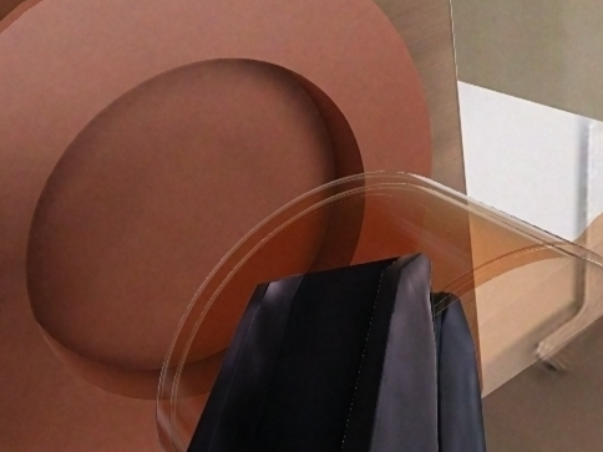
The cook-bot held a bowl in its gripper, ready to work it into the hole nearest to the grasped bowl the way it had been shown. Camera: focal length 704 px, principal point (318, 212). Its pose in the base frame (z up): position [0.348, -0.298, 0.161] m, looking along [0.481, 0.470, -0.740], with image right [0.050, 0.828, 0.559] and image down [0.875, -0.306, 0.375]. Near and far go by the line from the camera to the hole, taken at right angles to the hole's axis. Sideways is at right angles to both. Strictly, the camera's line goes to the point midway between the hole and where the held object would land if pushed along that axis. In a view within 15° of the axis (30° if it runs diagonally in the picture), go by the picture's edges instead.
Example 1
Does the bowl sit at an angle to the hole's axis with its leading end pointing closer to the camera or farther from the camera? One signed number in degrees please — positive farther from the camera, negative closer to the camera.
-1

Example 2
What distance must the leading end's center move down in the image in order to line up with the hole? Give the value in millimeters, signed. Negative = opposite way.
0

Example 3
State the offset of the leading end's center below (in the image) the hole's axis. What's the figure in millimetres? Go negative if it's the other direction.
0

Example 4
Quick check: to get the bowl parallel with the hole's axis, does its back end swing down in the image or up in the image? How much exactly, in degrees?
up, 1°

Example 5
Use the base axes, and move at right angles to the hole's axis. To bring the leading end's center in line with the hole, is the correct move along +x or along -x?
-x

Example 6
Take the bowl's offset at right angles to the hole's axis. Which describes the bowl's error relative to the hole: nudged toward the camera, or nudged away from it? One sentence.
It's nudged away from the camera.

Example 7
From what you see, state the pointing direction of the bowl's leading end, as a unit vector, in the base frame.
[-0.02, 0.00, -1.00]

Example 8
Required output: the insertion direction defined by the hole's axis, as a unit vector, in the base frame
[0.00, 0.00, -1.00]

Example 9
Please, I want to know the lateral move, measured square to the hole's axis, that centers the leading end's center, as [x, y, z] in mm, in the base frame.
[-12.0, -7.4, 0.0]

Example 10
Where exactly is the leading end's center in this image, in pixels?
(335, 348)

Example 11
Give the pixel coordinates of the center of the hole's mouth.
(219, 241)

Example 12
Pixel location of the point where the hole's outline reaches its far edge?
(312, 325)

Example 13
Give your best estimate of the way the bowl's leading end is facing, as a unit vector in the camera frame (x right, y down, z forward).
[-0.56, -0.39, 0.73]

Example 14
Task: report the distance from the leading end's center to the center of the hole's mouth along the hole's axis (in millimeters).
35 mm

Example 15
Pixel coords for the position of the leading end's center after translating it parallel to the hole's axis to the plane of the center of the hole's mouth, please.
(252, 274)
